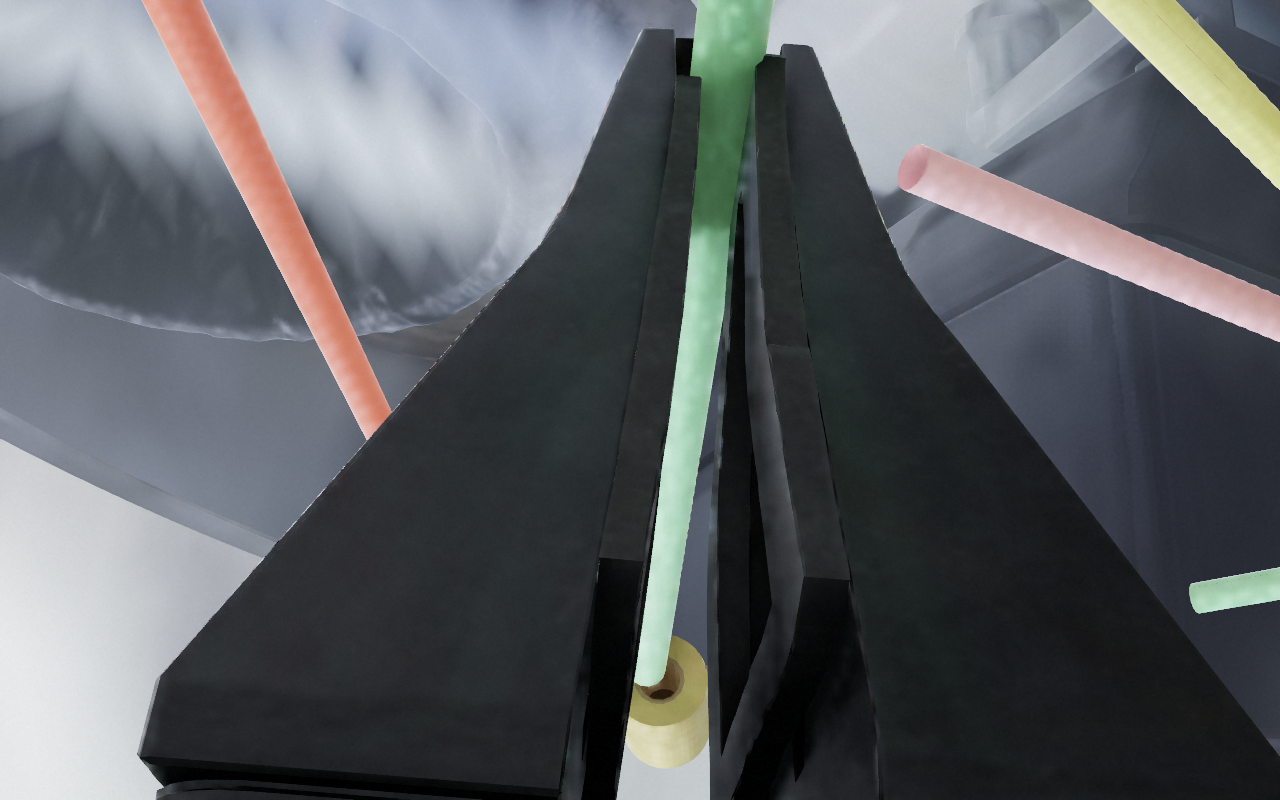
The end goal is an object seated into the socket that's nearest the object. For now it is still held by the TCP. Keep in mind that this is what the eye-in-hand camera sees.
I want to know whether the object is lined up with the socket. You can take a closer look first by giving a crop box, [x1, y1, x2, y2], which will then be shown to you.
[580, 580, 720, 720]
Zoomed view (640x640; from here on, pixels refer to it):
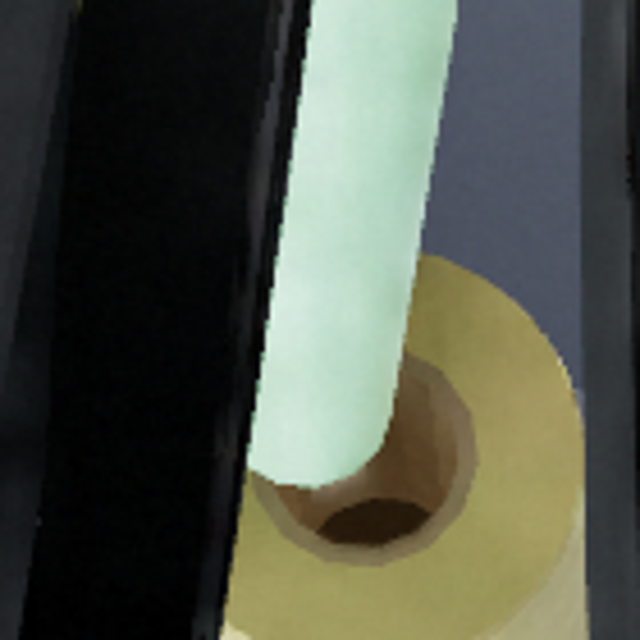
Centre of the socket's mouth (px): [363, 453]
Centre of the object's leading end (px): [303, 404]
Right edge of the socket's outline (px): [457, 437]
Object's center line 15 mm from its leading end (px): [327, 228]
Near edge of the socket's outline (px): [378, 546]
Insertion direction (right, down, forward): [0.06, 0.45, 0.89]
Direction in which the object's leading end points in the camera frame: [-0.05, 0.53, 0.85]
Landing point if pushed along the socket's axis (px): [311, 444]
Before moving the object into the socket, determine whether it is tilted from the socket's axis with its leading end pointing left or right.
Left
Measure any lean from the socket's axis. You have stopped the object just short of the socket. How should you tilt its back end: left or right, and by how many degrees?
Left, 7°
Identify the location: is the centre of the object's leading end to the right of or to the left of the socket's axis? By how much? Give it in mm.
Left, 2 mm
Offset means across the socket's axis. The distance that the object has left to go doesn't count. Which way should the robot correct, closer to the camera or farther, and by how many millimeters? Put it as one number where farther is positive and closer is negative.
-1 mm
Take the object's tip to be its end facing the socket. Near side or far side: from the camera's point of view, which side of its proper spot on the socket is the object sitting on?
Far side
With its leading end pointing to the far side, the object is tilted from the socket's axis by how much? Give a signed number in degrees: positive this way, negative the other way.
-4
